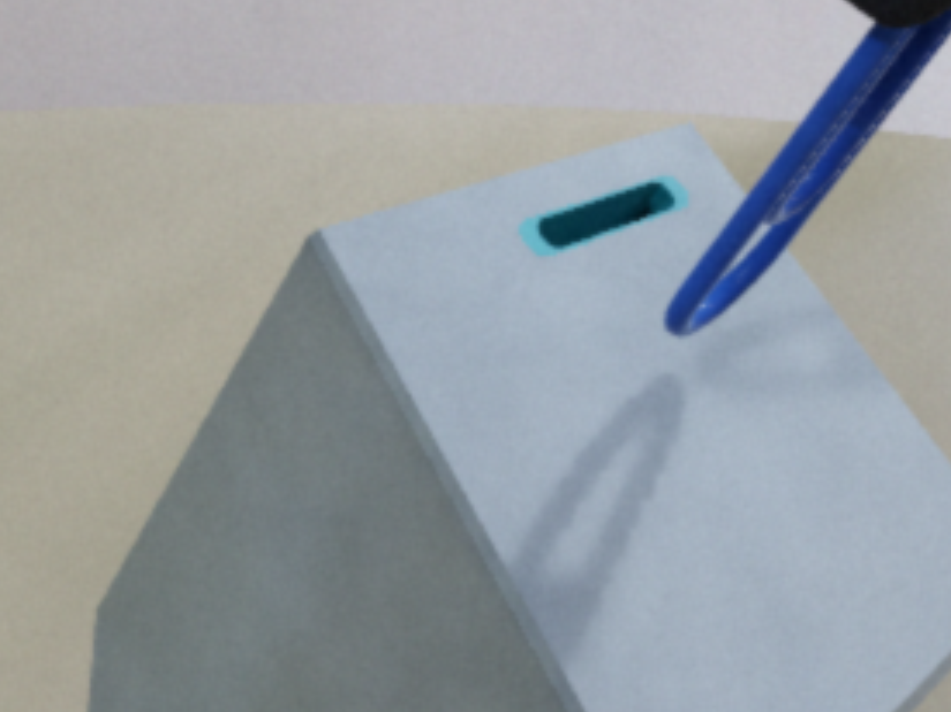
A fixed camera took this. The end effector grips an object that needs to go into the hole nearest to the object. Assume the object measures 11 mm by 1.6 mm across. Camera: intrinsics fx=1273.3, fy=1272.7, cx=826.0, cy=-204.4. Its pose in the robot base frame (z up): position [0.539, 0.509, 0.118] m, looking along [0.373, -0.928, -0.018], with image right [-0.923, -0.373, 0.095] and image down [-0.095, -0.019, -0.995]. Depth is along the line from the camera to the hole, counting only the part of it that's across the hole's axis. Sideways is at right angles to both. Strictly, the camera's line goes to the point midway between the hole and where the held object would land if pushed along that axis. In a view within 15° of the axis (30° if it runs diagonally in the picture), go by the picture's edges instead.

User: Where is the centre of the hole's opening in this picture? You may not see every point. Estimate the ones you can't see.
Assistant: (609, 213)
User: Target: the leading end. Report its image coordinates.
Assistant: (694, 321)
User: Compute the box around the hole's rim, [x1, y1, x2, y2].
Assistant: [538, 183, 674, 247]
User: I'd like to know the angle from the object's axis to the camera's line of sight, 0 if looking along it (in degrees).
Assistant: 48 degrees
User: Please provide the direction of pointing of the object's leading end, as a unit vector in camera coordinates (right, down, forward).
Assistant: [-0.51, 0.78, 0.36]
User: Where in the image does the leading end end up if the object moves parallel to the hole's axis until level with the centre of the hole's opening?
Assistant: (674, 347)
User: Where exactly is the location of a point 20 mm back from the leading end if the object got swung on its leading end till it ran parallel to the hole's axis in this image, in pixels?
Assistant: (868, 93)
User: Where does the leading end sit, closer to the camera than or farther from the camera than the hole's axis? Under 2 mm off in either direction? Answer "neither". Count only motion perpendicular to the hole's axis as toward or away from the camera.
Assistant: Closer
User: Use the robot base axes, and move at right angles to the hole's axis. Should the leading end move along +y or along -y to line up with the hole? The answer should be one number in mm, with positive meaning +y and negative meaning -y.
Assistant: -3.7
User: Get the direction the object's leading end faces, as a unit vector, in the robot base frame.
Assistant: [0.53, -0.15, -0.83]
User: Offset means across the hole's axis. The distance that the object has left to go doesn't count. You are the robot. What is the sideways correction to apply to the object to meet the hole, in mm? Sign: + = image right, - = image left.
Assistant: -8.3 mm
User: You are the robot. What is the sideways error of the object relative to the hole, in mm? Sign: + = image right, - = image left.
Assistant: +8.3 mm
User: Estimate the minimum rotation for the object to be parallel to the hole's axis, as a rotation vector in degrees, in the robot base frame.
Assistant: [0, 0, 0]
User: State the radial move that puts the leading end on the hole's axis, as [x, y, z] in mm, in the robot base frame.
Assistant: [7.5, -3.7, 5.6]
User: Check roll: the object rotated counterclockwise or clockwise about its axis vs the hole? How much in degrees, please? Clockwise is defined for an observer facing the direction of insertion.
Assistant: Counterclockwise, 7 degrees
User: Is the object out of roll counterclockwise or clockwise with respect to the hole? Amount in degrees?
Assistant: Counterclockwise, 7 degrees
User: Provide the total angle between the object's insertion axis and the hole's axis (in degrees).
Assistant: 1 degree
